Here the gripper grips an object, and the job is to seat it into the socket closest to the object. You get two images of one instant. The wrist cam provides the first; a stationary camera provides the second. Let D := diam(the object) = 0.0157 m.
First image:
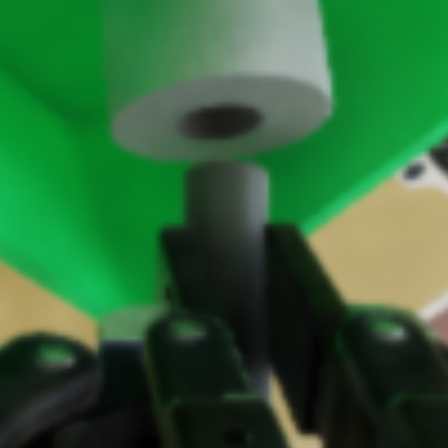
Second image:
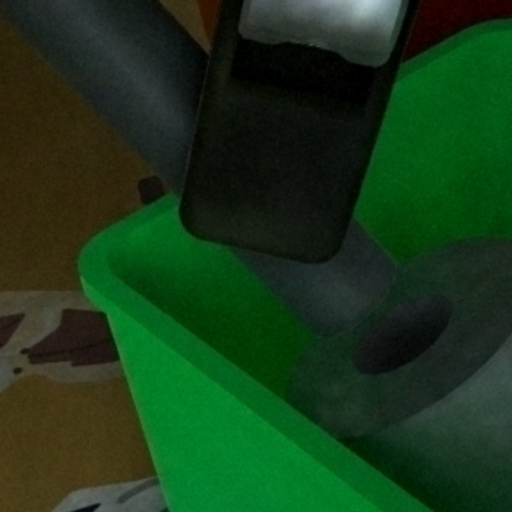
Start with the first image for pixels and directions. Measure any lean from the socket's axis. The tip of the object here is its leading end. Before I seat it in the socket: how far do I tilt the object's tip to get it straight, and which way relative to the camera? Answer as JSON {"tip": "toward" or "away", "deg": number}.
{"tip": "away", "deg": 5}

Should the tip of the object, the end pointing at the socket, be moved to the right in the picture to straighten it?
No

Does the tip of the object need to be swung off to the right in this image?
No.

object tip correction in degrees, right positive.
-5

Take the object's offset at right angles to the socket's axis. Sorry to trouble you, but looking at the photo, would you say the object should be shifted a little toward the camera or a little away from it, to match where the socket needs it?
toward

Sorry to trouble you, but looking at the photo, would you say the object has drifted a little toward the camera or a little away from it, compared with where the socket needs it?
away
